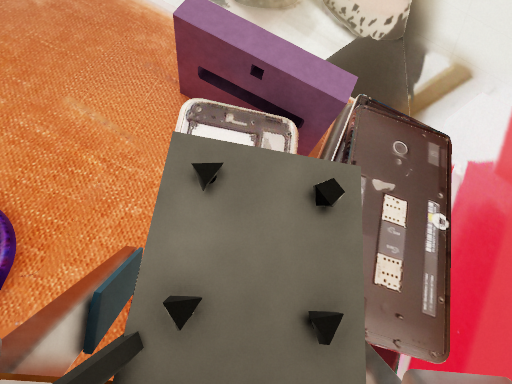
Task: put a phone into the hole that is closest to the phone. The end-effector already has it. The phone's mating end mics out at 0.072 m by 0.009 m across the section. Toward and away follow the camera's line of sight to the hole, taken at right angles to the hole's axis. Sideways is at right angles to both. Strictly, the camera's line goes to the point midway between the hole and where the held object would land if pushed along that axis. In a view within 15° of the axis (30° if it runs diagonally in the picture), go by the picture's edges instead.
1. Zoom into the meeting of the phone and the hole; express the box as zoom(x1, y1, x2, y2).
zoom(150, 10, 370, 230)
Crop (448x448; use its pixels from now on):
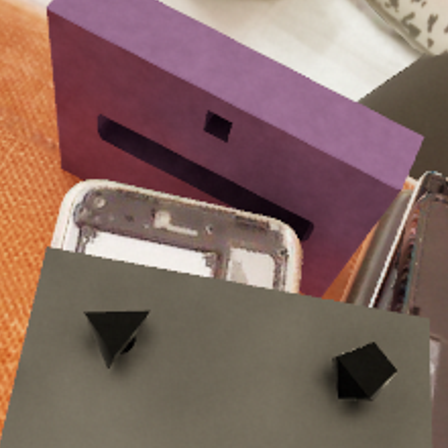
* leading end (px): (189, 204)
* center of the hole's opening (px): (204, 180)
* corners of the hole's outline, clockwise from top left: (97, 112), (316, 224), (305, 244), (97, 137)
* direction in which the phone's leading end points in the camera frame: [0.13, -0.94, 0.32]
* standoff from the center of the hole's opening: 9.2 mm
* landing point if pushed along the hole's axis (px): (202, 183)
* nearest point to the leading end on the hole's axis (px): (191, 201)
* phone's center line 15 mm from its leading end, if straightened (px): (166, 241)

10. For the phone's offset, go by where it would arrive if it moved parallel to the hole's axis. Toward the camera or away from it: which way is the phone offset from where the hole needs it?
Away

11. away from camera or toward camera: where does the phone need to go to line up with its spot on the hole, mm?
toward camera, 2.1 mm

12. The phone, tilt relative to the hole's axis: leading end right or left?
left
